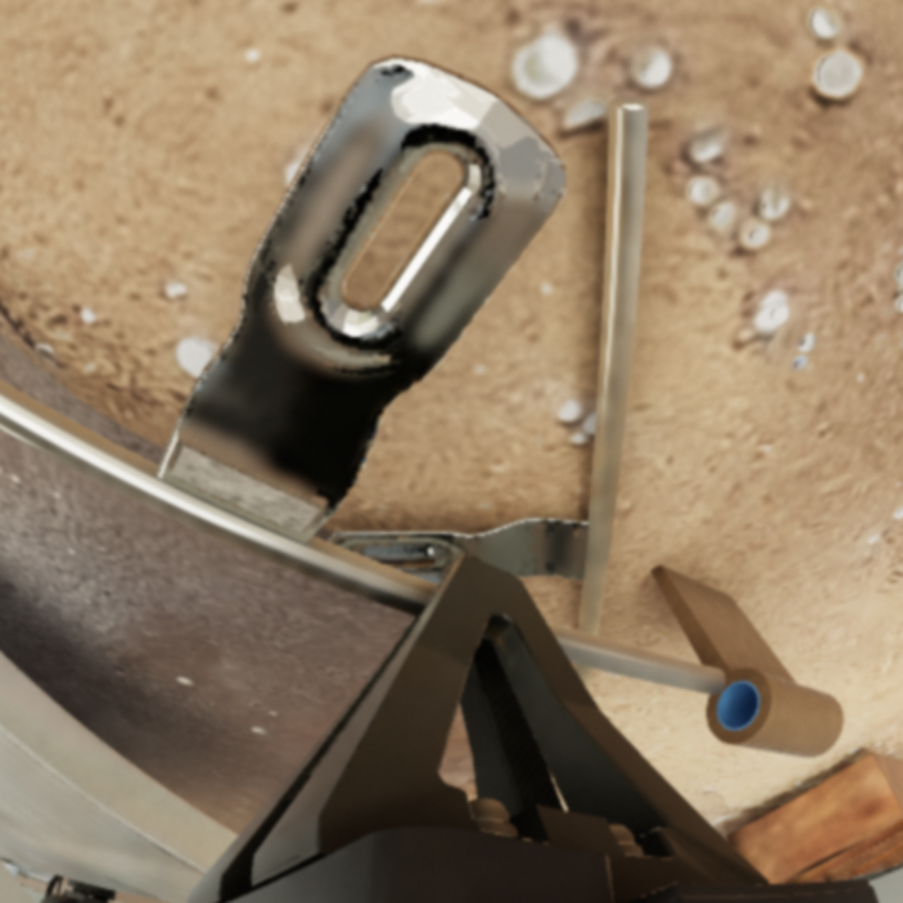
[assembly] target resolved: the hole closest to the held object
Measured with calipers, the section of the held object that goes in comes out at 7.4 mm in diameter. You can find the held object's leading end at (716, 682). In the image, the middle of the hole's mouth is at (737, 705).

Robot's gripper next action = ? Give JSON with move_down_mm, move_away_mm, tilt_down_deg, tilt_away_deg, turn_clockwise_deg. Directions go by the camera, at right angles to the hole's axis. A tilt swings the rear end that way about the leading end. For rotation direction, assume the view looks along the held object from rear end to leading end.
{"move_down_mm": 4.5, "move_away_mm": -4.9, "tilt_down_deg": -3, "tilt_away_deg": -1, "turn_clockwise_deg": 0}
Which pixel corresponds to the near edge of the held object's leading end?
(726, 685)
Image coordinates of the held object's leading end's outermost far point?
(707, 679)
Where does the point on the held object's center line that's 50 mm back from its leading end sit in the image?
(578, 647)
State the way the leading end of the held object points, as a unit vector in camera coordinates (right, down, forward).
[0.81, 0.45, 0.37]
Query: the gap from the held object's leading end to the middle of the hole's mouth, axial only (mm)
6.3 mm
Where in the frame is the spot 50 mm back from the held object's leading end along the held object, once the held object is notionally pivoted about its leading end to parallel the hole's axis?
(584, 636)
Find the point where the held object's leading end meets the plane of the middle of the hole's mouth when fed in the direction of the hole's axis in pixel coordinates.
(729, 686)
